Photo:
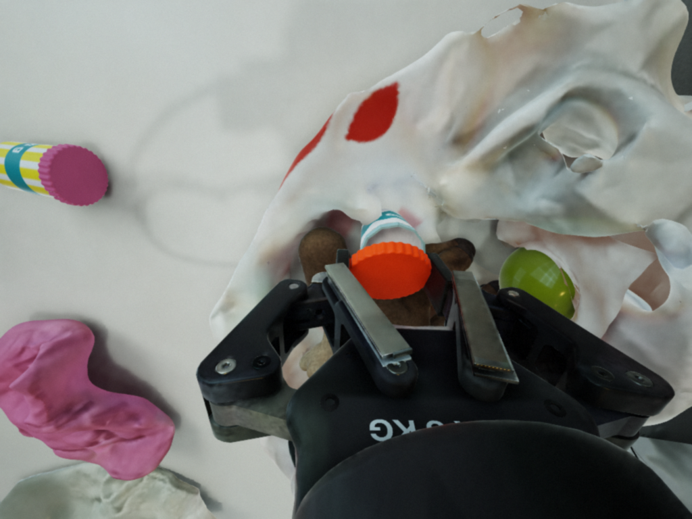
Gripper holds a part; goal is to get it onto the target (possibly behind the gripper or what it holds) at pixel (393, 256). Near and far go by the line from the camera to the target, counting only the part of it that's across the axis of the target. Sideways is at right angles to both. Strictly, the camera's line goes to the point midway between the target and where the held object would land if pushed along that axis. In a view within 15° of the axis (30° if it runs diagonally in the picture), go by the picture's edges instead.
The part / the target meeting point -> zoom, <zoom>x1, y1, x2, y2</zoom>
<zoom>290, 160, 450, 320</zoom>
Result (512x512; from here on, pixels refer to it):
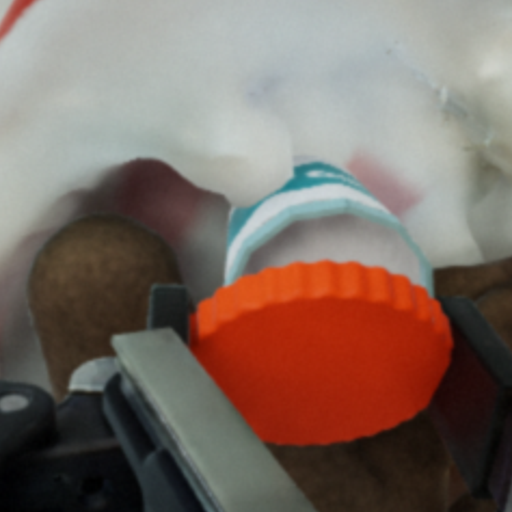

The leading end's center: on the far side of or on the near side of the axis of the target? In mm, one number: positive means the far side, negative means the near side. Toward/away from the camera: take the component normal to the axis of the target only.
-3.8

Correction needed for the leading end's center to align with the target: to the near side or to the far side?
Far side

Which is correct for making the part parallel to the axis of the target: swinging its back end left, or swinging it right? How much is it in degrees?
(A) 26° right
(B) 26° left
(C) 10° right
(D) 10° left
C

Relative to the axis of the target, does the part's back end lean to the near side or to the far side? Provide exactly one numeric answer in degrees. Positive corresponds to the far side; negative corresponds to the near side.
24

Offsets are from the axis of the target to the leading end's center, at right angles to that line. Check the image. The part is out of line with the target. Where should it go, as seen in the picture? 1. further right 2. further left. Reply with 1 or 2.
1

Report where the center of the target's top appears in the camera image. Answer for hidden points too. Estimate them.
[329, 306]

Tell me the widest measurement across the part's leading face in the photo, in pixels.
271 px

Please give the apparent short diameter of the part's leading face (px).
157 px

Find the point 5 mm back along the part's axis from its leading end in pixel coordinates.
[313, 367]

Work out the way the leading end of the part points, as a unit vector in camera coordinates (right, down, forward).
[0.01, -0.79, 0.61]

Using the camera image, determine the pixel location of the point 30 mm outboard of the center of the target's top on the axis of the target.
[356, 377]

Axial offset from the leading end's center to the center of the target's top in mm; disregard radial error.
20.4 mm

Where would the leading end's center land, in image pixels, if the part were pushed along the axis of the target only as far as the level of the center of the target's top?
[297, 301]
